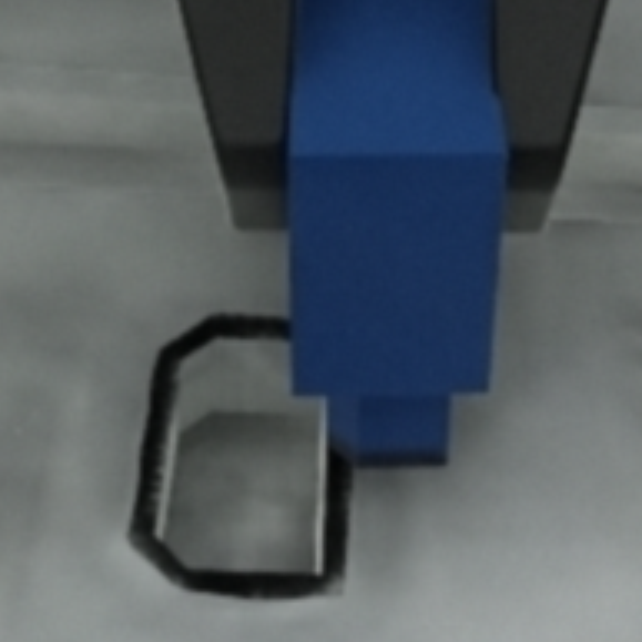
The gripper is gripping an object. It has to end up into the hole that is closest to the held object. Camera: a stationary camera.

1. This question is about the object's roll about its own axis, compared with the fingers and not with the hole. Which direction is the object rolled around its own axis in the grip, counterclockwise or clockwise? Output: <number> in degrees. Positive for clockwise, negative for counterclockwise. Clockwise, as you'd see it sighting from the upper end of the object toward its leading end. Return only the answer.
-1

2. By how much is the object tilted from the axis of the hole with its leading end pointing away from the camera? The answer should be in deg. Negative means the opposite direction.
-1

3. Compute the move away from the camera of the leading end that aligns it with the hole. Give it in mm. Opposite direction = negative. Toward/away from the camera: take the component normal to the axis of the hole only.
-2

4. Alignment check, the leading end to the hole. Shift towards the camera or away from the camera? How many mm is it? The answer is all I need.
2 mm towards

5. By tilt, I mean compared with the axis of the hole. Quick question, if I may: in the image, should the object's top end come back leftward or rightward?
It should come back 5° rightward.

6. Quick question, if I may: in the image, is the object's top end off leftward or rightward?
It is off 5° leftward.

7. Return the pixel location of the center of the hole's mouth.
x=247, y=441

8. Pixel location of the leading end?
x=383, y=369

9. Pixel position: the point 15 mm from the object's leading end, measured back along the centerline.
x=388, y=198

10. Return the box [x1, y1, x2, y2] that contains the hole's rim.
[154, 330, 329, 573]

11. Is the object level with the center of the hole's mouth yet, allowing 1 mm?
no

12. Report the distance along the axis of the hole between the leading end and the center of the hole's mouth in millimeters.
5 mm

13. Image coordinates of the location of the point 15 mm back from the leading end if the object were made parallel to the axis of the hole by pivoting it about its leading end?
x=407, y=201

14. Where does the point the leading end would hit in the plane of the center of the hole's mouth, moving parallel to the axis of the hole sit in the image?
x=376, y=424

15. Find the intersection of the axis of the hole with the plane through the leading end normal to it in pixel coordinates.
x=252, y=386

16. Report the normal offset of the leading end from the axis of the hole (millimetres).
9
